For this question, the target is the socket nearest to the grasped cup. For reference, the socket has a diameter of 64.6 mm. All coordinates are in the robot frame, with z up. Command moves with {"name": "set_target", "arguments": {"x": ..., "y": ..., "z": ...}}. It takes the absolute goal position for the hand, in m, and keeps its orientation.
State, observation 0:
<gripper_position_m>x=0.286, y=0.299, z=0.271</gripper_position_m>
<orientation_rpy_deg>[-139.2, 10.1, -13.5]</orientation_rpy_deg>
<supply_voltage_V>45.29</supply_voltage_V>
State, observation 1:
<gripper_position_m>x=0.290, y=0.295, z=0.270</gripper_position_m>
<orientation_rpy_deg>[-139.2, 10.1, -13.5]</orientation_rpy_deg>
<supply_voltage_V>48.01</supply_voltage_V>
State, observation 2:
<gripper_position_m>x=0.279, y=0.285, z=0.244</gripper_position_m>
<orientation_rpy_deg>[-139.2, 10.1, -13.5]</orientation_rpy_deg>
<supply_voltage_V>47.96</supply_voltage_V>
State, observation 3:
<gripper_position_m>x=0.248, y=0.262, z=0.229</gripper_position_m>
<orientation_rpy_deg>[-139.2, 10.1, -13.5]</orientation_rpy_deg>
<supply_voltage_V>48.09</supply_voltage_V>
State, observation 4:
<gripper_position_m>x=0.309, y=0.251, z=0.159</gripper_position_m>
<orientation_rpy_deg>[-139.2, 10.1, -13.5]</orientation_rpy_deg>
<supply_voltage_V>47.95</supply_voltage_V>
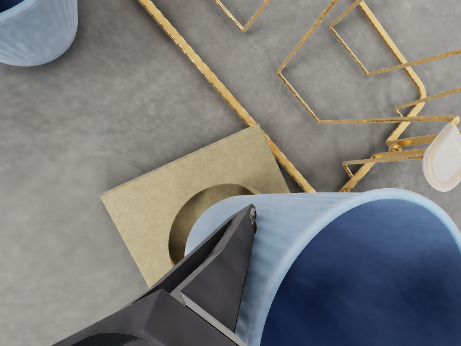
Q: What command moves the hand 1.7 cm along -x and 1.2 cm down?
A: {"name": "set_target", "arguments": {"x": 0.292, "y": 0.251, "z": 0.147}}
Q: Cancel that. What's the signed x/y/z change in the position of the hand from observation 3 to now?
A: x=0.061, y=-0.011, z=-0.070
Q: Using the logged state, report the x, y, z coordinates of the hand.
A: x=0.309, y=0.251, z=0.159
